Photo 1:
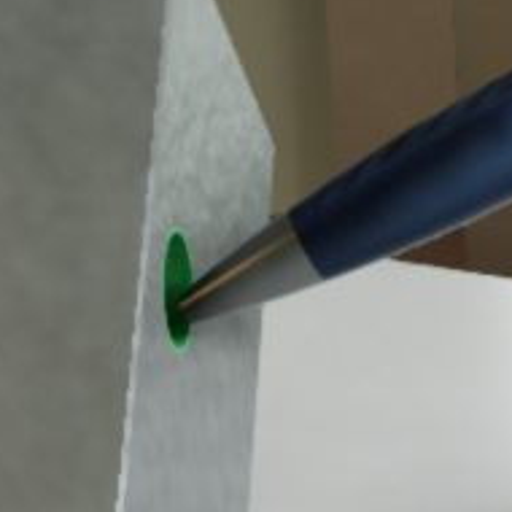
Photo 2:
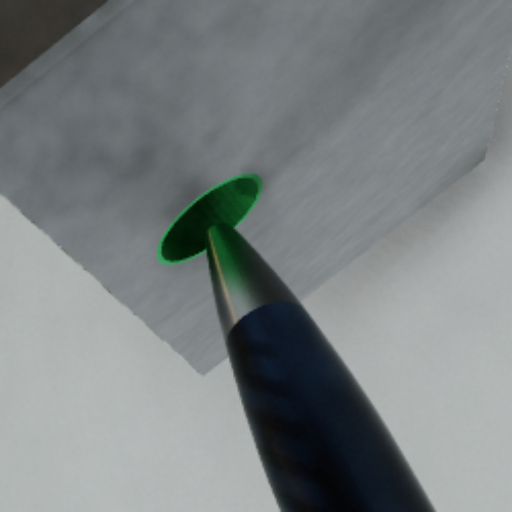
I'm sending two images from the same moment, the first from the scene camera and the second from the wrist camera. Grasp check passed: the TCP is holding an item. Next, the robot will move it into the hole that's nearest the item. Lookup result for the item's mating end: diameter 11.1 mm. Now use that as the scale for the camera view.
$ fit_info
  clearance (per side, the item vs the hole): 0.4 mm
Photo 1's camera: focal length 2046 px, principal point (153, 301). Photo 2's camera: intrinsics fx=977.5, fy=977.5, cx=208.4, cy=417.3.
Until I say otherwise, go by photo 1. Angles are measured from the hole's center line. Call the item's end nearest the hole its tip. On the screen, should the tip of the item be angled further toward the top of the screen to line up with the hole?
Yes
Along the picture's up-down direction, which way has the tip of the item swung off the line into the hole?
Downward
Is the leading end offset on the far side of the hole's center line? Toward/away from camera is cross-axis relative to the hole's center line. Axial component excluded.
No
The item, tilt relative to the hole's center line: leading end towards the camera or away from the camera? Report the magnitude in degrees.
0°
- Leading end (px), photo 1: (185, 310)
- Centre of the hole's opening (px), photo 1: (178, 290)
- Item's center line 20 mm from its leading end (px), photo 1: (356, 219)
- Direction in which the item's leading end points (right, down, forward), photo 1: [-0.86, 0.46, 0.23]
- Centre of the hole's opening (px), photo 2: (210, 220)
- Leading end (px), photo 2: (219, 234)
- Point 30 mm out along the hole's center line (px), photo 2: (396, 458)
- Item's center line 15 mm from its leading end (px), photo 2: (270, 338)
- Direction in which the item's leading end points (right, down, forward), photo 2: [-0.31, -0.76, 0.58]
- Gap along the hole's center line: 0.9 mm
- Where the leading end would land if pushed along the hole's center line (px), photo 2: (214, 228)
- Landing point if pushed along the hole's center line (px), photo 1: (176, 310)
